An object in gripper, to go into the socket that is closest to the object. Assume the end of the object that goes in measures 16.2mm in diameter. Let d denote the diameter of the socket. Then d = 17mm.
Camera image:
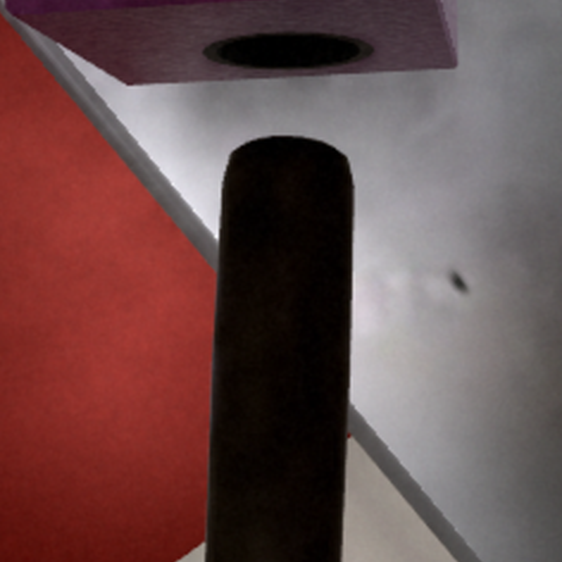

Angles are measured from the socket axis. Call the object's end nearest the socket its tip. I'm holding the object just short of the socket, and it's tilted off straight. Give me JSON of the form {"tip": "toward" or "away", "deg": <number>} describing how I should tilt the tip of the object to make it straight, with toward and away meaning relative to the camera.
{"tip": "toward", "deg": 11.1}
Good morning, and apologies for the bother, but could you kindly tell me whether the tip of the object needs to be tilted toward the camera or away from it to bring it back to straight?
Toward
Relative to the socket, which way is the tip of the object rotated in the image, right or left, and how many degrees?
Right, 3.2 degrees
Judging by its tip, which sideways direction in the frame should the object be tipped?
Left
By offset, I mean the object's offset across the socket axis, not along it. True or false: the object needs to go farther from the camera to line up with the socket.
False
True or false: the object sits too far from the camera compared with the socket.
True
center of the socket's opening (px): (288, 52)
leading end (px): (289, 152)
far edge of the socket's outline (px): (288, 67)
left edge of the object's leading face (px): (228, 150)
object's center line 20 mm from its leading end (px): (283, 314)
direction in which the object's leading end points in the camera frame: [0.03, -0.98, 0.17]
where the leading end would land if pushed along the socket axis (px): (287, 58)
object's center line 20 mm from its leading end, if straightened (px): (292, 317)
